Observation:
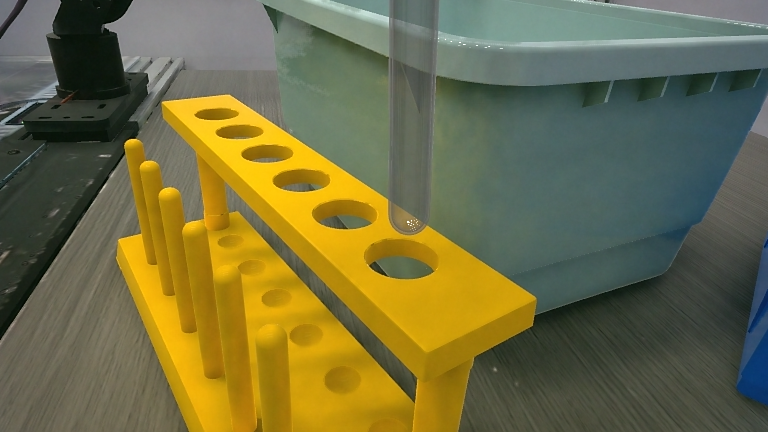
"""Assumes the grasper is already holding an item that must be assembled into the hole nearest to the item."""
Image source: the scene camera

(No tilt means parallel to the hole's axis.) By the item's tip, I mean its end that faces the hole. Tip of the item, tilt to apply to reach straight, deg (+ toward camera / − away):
-6°
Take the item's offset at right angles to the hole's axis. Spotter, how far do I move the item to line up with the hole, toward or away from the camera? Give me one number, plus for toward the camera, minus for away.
-1.7 mm
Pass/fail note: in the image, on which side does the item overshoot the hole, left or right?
Right
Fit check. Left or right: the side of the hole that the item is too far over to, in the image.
Right
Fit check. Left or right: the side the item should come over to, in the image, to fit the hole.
Left
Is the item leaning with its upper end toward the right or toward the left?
Its upper end is leaning toward the left.
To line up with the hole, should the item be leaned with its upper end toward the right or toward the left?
Its upper end should be leaned toward the right.
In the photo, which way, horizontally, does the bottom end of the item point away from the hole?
Right
